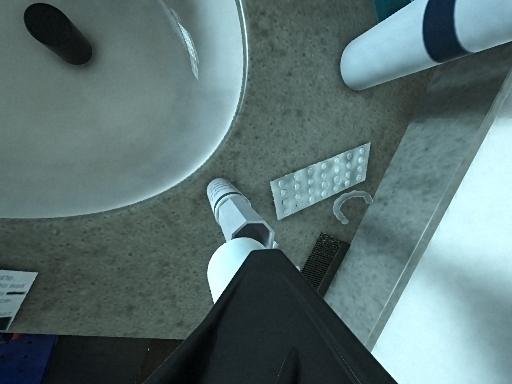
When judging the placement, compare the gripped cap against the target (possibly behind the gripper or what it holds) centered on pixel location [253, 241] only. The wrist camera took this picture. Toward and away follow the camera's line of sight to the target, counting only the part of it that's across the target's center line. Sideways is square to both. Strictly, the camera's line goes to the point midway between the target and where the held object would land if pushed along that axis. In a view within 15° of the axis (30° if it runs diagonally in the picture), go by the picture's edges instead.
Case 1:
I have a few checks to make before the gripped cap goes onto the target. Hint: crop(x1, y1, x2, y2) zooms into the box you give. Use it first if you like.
crop(140, 170, 300, 330)
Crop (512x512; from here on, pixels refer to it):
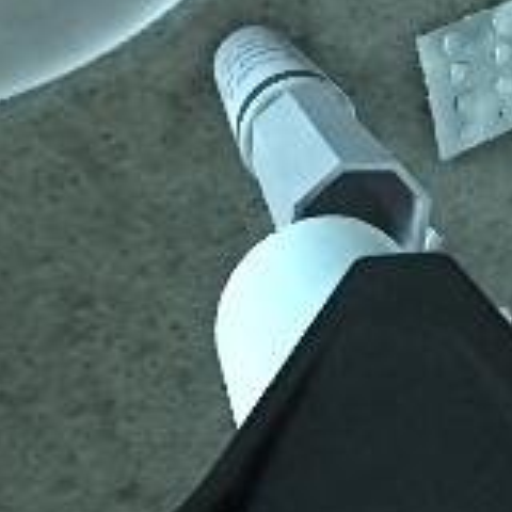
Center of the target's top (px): (362, 229)
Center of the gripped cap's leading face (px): (313, 302)
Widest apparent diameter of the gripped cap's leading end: 201 px
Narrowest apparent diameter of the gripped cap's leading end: 159 px
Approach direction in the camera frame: [-0.32, -0.23, 0.92]
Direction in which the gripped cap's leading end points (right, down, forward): [-0.39, -0.20, 0.90]
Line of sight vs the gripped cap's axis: 37.0 degrees
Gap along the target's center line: 4.4 mm
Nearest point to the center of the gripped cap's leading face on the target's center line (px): (371, 243)
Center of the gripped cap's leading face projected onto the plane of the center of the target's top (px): (307, 286)
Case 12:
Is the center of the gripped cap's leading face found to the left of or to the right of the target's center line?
Left
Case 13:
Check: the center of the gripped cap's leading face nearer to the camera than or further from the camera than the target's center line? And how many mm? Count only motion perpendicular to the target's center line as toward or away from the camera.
4.1 mm further
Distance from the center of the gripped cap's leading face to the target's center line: 12.4 mm
